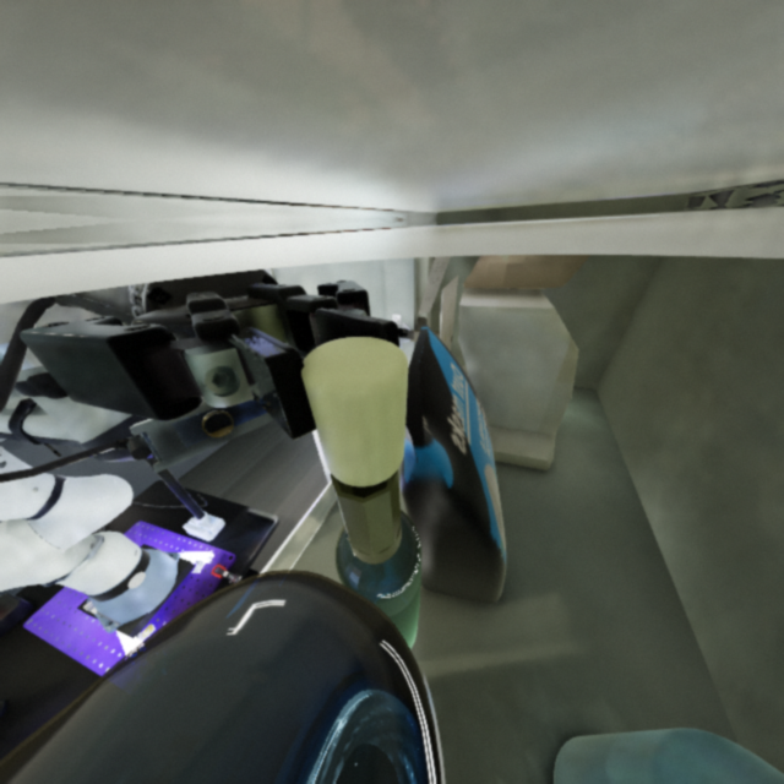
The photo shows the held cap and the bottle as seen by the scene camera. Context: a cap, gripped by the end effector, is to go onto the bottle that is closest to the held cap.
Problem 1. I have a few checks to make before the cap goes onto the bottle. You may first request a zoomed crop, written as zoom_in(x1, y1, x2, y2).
zoom_in(250, 320, 500, 570)
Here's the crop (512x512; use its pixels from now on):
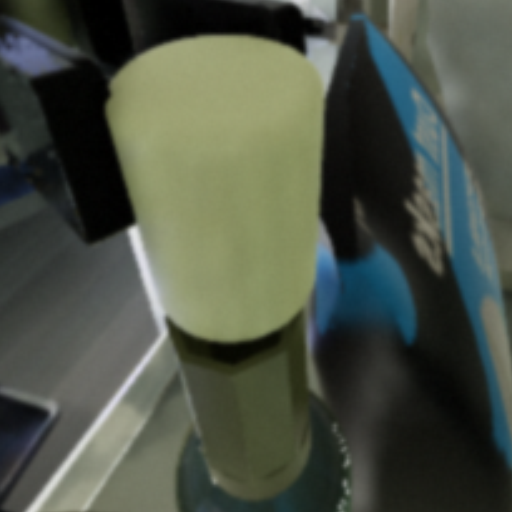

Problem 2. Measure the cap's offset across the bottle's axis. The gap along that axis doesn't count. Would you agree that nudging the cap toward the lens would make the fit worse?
No

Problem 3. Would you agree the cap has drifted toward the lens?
No

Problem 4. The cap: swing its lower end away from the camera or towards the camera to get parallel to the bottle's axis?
Towards

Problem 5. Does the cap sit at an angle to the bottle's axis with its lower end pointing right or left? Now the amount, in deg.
2.6 degrees left

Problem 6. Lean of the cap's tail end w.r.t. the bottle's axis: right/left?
Right

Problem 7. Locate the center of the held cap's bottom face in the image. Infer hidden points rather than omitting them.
[236, 272]

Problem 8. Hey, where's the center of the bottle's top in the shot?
[234, 311]

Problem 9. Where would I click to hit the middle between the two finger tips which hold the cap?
[206, 119]

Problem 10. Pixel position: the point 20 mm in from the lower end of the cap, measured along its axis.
[227, 172]

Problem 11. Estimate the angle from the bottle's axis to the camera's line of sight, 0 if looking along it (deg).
39.7

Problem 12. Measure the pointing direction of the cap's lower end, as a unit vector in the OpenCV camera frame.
[-0.01, 0.80, 0.60]

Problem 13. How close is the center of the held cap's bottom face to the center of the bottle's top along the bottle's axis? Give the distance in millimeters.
3.0 mm

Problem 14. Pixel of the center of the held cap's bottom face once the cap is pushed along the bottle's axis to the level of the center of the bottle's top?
[238, 285]

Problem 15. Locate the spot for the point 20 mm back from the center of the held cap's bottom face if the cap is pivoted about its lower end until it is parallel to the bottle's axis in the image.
[219, 167]
